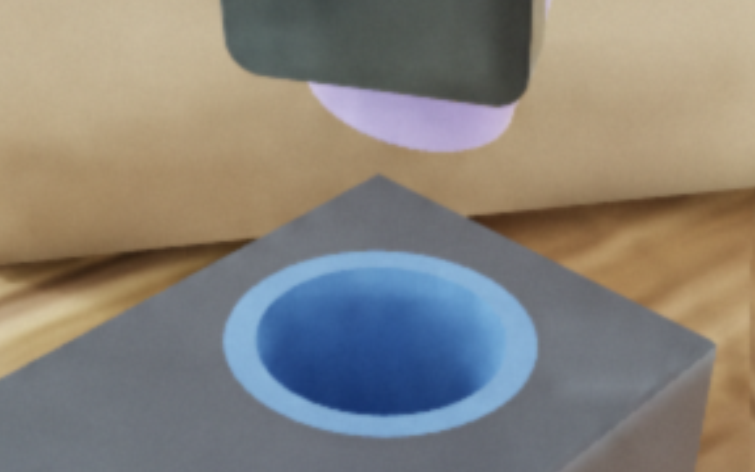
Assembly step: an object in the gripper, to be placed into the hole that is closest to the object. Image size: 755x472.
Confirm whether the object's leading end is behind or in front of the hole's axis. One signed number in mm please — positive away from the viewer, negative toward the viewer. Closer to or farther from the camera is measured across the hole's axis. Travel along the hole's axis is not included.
0
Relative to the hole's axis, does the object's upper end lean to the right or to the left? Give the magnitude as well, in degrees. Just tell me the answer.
right, 10 degrees
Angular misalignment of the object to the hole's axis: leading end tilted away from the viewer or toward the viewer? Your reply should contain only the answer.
away
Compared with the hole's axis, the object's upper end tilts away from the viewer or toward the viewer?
toward
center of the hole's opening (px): (382, 337)
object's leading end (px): (409, 92)
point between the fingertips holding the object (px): (417, 2)
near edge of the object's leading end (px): (408, 151)
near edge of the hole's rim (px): (381, 416)
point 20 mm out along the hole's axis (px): (384, 137)
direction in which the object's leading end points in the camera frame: [-0.29, 0.68, 0.68]
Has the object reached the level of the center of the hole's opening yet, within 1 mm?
no
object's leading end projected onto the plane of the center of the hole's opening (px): (405, 340)
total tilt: 11 degrees
